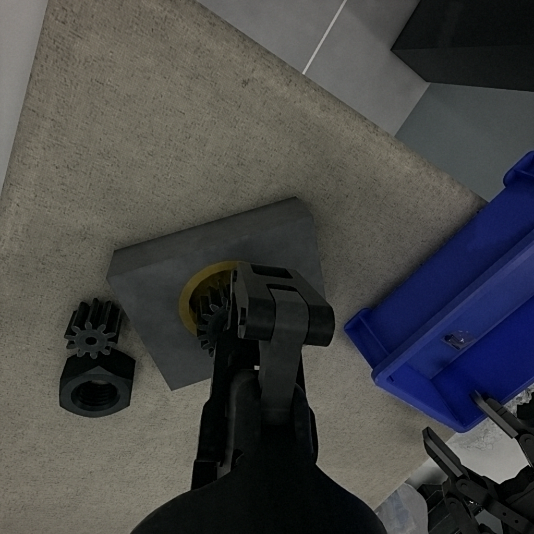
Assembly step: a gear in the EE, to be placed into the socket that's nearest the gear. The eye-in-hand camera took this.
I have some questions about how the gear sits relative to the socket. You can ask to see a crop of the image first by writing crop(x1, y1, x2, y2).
crop(160, 230, 330, 400)
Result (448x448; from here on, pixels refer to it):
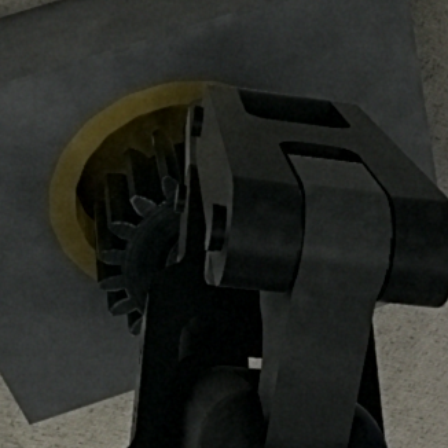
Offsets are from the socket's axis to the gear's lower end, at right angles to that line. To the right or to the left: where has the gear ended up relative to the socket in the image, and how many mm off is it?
To the right, 2.9 mm
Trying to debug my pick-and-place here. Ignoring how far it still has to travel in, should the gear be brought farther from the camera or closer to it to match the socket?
Closer
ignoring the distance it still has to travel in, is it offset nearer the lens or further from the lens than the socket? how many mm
further from the lens, 3.1 mm
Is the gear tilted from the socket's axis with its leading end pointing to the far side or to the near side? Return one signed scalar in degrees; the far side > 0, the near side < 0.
4
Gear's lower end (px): [202, 212]
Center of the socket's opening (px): [185, 196]
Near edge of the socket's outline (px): [163, 107]
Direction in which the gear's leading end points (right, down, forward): [-0.22, -0.44, 0.87]
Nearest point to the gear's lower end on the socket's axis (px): [187, 205]
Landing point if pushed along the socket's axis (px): [200, 203]
